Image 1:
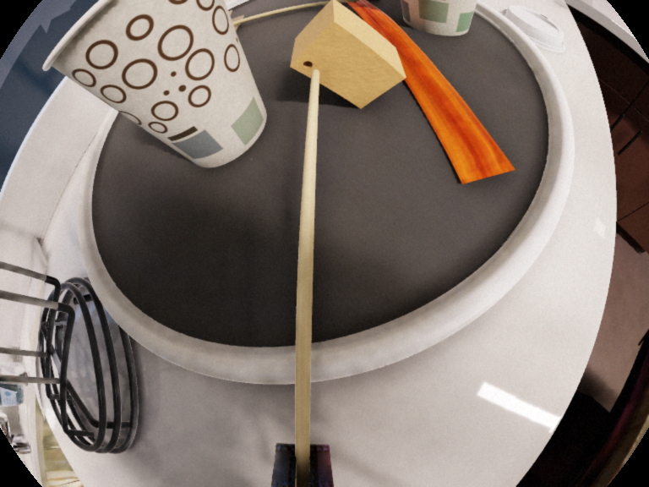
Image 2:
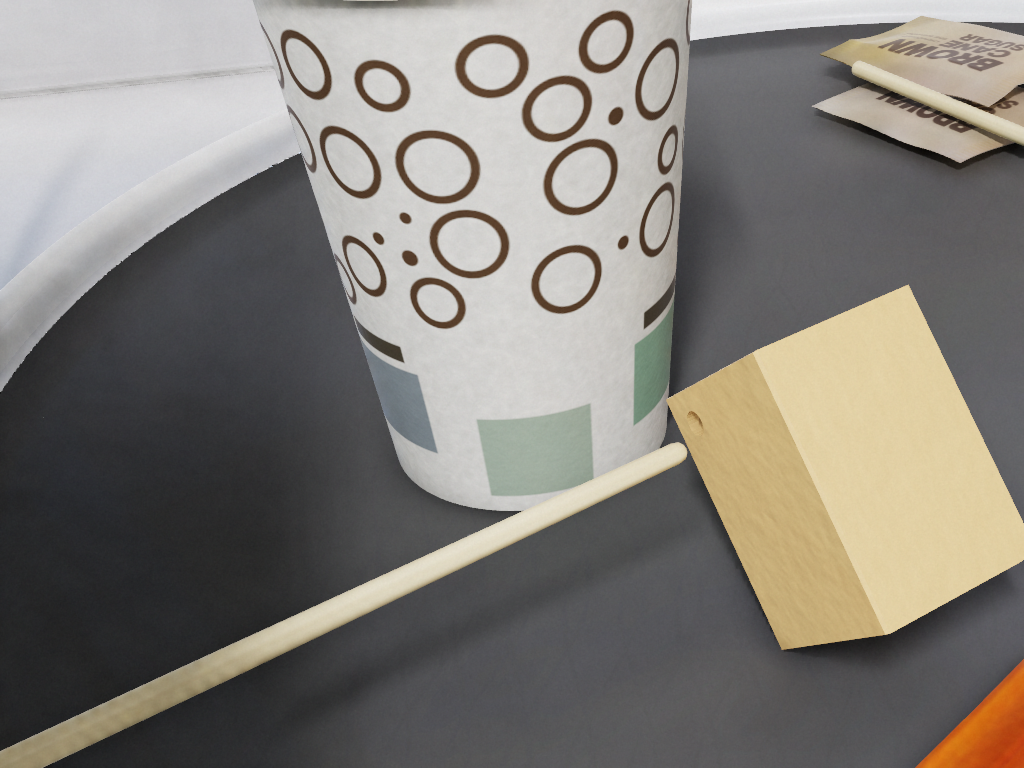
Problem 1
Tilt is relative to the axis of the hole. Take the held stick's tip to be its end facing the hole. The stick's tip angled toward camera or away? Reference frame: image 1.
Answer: toward

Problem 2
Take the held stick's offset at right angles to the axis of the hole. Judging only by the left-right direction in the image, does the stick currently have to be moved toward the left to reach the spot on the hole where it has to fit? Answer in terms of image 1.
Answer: Yes

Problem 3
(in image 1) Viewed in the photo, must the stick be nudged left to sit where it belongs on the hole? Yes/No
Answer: Yes

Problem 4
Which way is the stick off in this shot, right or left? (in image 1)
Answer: It's off to the right.
